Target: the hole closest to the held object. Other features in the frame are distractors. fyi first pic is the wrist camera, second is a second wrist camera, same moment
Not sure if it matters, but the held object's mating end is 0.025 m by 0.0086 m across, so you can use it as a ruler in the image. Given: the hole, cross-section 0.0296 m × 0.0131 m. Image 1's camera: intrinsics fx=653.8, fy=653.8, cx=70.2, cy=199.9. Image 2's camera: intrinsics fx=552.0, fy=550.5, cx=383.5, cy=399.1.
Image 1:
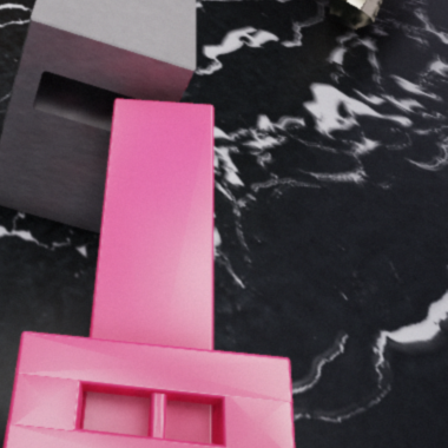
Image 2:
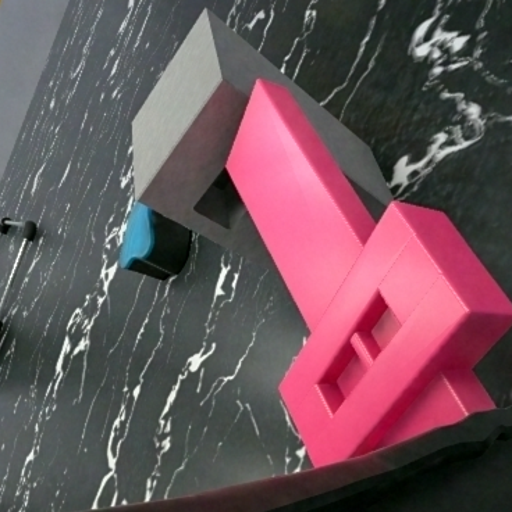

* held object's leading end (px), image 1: (162, 111)
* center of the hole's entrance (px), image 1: (90, 105)
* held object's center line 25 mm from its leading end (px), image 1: (158, 192)
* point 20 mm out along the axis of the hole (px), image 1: (81, 155)
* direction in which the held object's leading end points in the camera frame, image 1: [0.12, -0.84, 0.52]
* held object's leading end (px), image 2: (254, 128)
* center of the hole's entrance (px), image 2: (240, 184)
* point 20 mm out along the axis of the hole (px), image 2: (249, 228)
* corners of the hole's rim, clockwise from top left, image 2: (251, 131), (289, 159), (230, 230), (191, 209)
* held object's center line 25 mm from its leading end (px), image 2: (289, 188)
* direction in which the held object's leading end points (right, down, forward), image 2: [-0.44, -0.79, 0.43]
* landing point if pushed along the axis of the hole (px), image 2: (252, 120)
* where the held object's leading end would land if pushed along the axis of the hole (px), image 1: (163, 101)
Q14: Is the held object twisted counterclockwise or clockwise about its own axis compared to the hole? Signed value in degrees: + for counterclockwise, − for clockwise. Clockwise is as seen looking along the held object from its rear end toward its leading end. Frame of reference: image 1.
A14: 16
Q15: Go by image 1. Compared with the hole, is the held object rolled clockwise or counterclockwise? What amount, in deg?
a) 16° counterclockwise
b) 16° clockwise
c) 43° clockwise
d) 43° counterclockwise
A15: a
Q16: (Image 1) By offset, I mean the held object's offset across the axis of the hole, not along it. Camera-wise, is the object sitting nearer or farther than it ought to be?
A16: nearer
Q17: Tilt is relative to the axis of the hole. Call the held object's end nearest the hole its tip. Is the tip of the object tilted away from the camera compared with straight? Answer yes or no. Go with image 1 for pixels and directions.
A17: no
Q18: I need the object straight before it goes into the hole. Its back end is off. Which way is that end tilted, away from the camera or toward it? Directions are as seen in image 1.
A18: Away from the camera.
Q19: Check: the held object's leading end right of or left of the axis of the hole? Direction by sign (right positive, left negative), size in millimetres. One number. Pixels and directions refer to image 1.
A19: 19
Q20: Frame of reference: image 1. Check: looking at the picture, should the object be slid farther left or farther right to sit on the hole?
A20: Farther left
